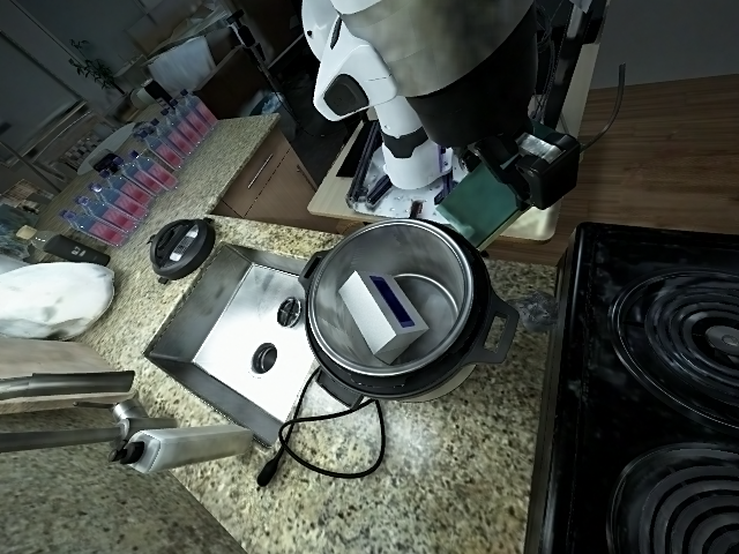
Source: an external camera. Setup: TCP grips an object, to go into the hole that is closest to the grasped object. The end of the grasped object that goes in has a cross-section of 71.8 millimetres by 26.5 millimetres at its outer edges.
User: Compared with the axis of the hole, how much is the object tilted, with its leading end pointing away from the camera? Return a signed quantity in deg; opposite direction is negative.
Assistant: -4

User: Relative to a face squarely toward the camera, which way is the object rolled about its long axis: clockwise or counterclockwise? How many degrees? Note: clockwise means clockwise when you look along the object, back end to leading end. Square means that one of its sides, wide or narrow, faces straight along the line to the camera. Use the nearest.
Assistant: 25° clockwise
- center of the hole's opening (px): (391, 300)
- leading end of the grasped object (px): (457, 230)
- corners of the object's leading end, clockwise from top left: (434, 208), (442, 215), (481, 252), (475, 247)
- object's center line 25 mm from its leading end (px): (473, 213)
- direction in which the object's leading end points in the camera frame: [-0.63, 0.68, 0.37]
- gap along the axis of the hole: 126.6 mm
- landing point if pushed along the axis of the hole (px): (389, 297)
